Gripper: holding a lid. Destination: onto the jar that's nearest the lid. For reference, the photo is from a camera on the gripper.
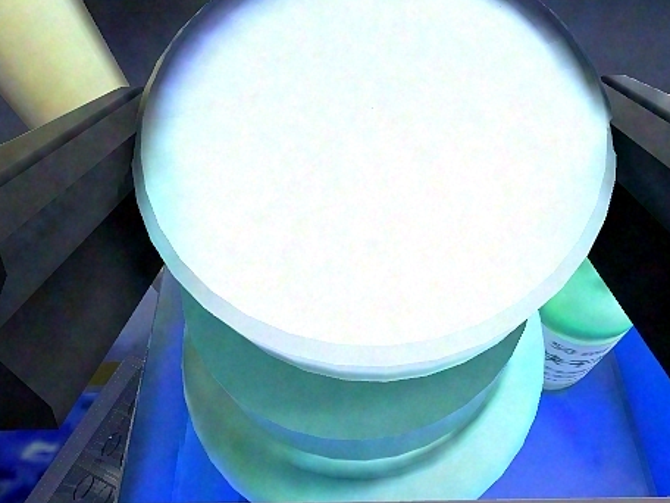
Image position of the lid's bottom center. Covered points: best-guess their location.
(373, 172)
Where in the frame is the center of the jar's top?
(357, 250)
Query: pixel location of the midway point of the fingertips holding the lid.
(372, 130)
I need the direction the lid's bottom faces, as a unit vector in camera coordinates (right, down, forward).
[0.02, 0.43, 0.90]
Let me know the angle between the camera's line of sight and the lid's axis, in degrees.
26
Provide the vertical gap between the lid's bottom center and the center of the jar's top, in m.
0.0101
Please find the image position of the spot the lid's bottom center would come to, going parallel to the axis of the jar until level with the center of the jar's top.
(374, 205)
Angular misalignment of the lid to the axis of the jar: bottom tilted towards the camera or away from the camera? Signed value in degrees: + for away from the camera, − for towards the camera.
+10
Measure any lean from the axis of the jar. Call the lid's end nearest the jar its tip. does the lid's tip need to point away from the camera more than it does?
no
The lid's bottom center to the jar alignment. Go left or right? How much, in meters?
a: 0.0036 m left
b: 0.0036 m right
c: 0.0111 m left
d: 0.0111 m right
a
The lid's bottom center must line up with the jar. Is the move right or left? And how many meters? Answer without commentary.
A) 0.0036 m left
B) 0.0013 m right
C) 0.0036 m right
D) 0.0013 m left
A
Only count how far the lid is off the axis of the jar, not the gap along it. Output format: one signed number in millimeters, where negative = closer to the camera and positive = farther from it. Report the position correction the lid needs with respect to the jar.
-9.2
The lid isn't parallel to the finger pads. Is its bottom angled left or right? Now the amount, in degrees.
0°
